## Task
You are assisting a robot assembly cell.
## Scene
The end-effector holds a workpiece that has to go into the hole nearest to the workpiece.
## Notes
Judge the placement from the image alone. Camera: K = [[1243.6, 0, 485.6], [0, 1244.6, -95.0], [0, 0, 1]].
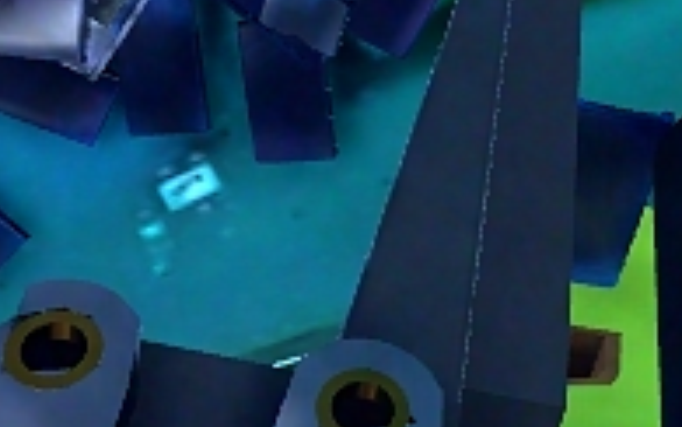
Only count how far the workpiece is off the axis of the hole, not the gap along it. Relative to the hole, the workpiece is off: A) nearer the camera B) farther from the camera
B
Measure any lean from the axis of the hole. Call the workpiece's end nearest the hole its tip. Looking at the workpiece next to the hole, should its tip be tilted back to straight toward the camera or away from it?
Its tip should be tilted back away from the camera.
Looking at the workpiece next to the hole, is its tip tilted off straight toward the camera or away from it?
Its tip is tilted off toward the camera.
